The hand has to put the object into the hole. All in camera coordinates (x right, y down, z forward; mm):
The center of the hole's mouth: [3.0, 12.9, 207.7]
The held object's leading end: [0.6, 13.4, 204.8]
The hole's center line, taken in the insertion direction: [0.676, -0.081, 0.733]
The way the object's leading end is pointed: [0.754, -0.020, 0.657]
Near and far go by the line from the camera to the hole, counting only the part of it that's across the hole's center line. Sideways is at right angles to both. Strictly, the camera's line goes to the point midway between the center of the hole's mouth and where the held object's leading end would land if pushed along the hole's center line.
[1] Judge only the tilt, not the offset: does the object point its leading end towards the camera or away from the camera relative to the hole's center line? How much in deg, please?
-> 5.5° towards
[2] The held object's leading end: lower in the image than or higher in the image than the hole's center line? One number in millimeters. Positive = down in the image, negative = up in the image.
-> 0.2
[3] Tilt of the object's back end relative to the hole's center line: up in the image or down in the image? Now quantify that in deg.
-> 4.5° up
